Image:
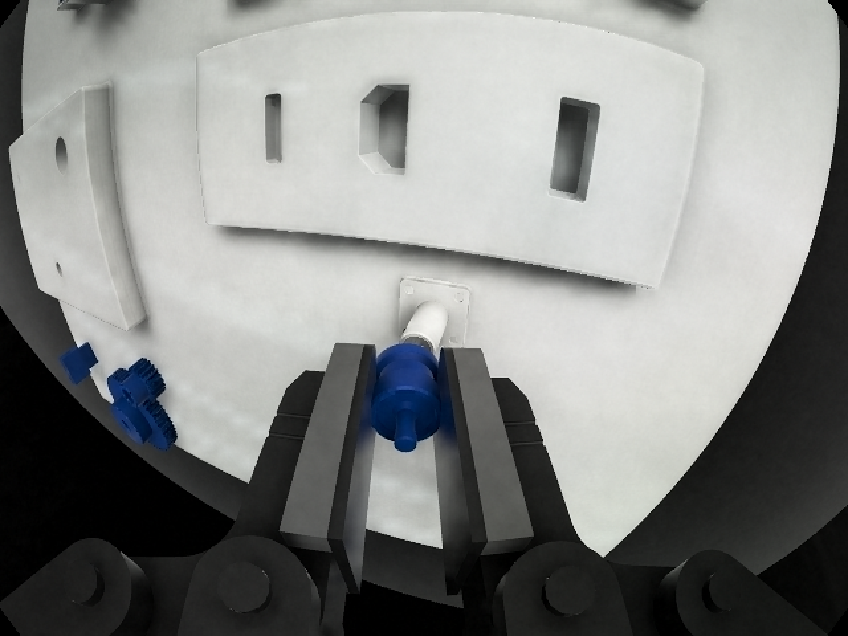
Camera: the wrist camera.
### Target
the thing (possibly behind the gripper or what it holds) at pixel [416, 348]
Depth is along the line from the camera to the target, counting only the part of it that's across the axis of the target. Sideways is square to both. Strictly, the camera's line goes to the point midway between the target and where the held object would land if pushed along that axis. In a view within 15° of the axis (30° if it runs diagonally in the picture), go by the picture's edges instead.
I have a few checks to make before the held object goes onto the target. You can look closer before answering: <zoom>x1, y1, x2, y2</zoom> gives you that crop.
<zoom>290, 290, 470, 470</zoom>
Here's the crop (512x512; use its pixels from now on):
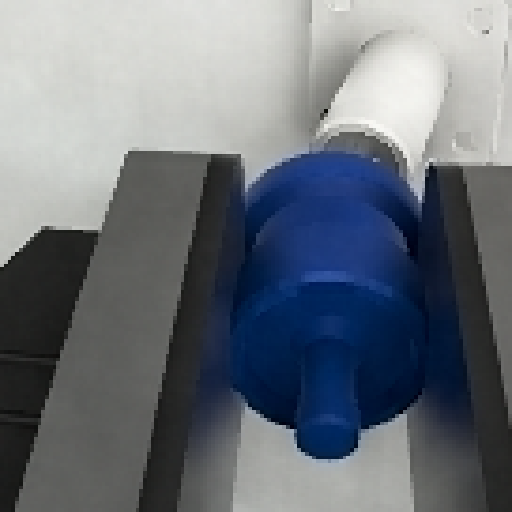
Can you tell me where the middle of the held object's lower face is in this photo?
(330, 234)
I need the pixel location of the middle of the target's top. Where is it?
(359, 166)
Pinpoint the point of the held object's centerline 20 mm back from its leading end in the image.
(327, 422)
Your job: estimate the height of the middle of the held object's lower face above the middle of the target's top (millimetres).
6.1 mm
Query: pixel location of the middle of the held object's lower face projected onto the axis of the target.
(337, 213)
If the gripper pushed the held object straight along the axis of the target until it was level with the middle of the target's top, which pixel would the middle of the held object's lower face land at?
(352, 186)
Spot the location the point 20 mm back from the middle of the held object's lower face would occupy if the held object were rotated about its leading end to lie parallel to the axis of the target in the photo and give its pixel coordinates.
(235, 438)
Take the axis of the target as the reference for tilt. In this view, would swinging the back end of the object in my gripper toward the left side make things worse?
No
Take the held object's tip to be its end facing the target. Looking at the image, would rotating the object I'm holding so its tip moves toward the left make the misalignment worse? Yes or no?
Yes
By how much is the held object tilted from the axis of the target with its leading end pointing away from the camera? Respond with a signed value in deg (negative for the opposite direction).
+12
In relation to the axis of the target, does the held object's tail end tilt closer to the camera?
Yes
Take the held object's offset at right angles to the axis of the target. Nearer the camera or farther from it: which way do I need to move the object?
Nearer the camera.
